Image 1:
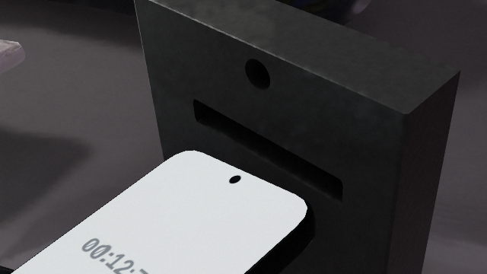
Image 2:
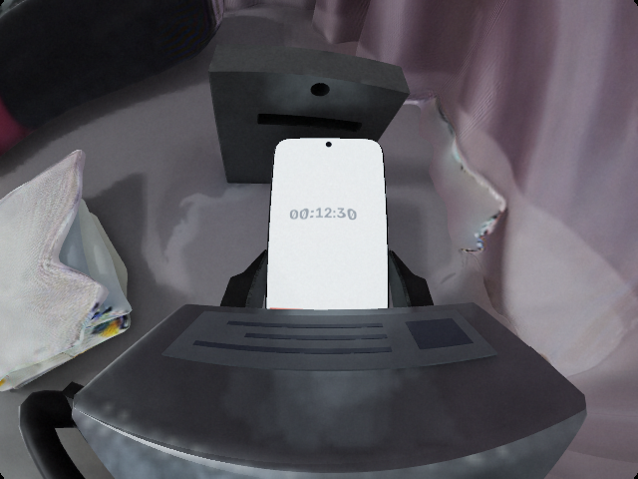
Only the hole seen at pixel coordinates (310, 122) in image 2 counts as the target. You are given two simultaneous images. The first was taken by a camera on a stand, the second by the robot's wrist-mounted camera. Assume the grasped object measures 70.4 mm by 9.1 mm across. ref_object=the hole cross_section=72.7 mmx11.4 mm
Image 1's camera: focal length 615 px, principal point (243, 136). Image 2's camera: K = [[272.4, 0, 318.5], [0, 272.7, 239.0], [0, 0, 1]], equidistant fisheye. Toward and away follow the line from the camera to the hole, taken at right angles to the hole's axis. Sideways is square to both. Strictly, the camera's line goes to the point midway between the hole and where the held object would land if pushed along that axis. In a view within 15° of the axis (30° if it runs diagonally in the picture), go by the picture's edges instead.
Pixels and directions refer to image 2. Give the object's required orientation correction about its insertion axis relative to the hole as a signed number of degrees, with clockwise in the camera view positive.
14°
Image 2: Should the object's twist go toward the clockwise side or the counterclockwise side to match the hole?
clockwise
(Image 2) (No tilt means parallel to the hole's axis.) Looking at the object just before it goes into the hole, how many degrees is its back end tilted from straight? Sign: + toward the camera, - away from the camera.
-5°
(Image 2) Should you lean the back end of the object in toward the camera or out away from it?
toward
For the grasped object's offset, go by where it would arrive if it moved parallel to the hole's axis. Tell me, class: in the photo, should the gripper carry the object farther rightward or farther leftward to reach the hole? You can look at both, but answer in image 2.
It should carry it farther leftward.
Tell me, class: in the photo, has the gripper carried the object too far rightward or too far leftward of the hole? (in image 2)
It has carried it too far rightward.
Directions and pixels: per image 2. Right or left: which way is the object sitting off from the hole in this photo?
right
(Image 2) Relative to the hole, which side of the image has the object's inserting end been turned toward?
Right
